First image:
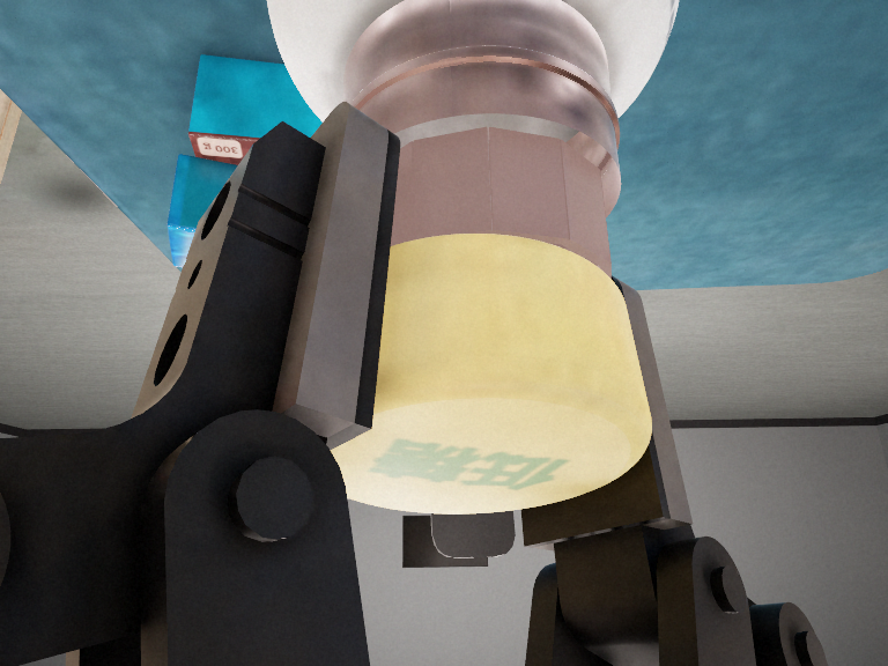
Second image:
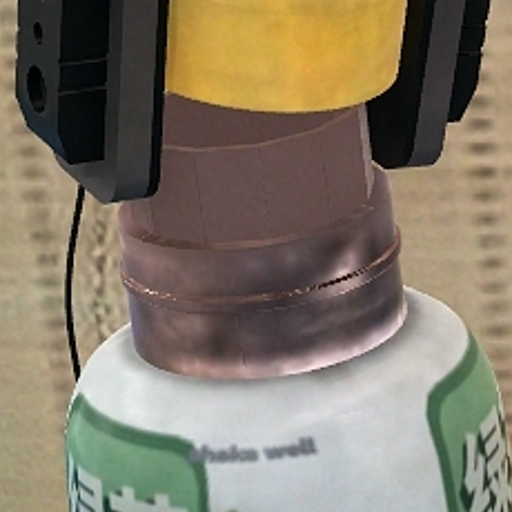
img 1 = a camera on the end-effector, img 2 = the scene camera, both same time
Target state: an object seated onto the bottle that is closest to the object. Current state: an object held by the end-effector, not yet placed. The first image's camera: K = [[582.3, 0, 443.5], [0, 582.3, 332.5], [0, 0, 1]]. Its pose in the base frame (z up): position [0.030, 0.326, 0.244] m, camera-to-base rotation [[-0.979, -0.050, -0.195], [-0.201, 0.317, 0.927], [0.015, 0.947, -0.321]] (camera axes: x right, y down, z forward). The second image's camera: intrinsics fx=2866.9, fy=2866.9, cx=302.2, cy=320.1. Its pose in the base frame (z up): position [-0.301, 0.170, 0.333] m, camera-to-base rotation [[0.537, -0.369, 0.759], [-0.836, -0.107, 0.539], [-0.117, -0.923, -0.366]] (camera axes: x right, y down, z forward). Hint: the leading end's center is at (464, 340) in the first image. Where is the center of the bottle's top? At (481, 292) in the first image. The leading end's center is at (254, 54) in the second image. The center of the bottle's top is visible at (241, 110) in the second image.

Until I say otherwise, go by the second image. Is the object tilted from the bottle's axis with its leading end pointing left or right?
left
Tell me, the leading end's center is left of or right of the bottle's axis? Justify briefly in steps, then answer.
Leading end at (254, 54), bottle at (241, 110)
Gap along the axis ≈ 7.4 mm
Pushed straight on, it lands at (260, 104)
Its miss has a component of 19.1 px right
Scale that way ≈ 7.13 px/mm
Offset = 19.1 / 7.13 = 2.7 mm
Answer: right
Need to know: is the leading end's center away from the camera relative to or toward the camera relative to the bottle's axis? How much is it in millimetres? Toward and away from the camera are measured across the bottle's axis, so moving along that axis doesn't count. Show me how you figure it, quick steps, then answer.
The second image: leading end at (254, 54), bottle at (241, 110)
The first image: leading end at (464, 340), bottle at (481, 292)
Let g be the gap along the axis, d the offset away from the second image's camera, and s the offset to the right in the second image
s ≈ 2.7 mm
In the second image it looks 7.5 mm out along the axis: 0.96 g + 0.29 d = 7.5
In the first image it looks -2.4 mm across the axis (right is positive): -0.94 d - 0.34 s = -2.4
Solving: g = 7.3 mm, d = 1.6 mm
Answer: away, 1.6 mm
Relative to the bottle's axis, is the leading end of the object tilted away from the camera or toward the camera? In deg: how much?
away, 7°
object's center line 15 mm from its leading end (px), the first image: (470, 451)
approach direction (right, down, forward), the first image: [-0.02, -0.95, 0.32]
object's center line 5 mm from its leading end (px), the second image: (257, 21)
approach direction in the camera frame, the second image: [0.12, 0.92, 0.37]
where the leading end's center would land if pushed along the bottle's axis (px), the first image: (463, 287)
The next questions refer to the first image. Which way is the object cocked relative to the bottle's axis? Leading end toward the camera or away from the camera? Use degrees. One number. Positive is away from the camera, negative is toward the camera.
+14
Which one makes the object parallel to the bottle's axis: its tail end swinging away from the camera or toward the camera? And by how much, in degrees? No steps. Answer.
away, 14°
